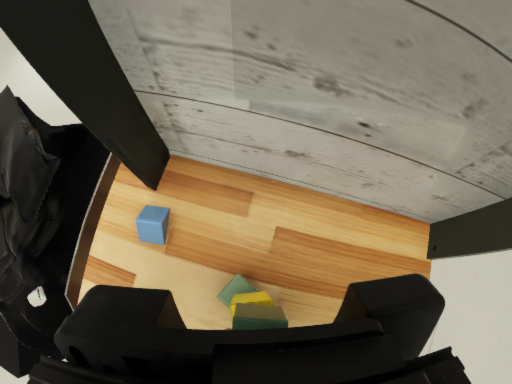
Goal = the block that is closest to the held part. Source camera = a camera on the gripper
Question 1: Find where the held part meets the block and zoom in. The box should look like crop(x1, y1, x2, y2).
crop(230, 260, 330, 360)
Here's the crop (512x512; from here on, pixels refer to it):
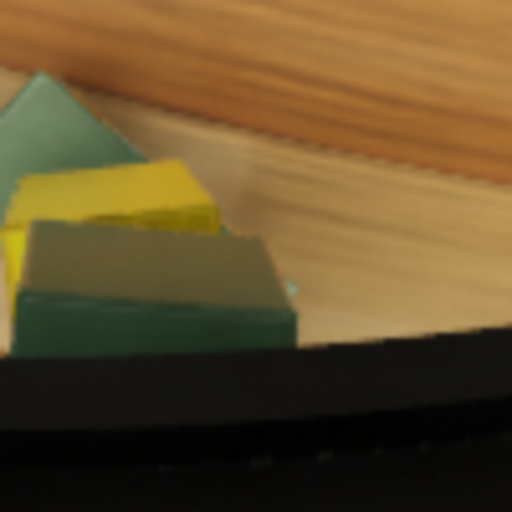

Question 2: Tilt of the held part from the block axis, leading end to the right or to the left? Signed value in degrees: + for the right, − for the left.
1

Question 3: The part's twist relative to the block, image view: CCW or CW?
CW

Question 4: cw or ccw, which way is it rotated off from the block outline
cw

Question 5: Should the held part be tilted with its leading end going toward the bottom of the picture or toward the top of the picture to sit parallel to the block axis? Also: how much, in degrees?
Down, 8 degrees

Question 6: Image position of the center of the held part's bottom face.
(136,334)

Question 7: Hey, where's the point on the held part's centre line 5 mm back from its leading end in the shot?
(138,348)

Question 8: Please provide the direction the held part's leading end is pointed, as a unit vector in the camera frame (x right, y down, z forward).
[-0.03, 0.14, 0.99]

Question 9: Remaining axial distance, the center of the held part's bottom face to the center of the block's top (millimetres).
Can't tell exactly when looking along the axis: about 0 to 19 mm. A look from the side would settle it.

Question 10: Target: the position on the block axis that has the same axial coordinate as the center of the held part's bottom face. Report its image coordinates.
(123,335)

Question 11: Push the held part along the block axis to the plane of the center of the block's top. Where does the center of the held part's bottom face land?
(134,319)

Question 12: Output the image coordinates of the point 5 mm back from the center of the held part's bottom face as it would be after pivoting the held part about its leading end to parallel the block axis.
(138,343)

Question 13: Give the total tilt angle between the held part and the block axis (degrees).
8 degrees

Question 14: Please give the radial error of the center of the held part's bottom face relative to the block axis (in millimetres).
2 mm
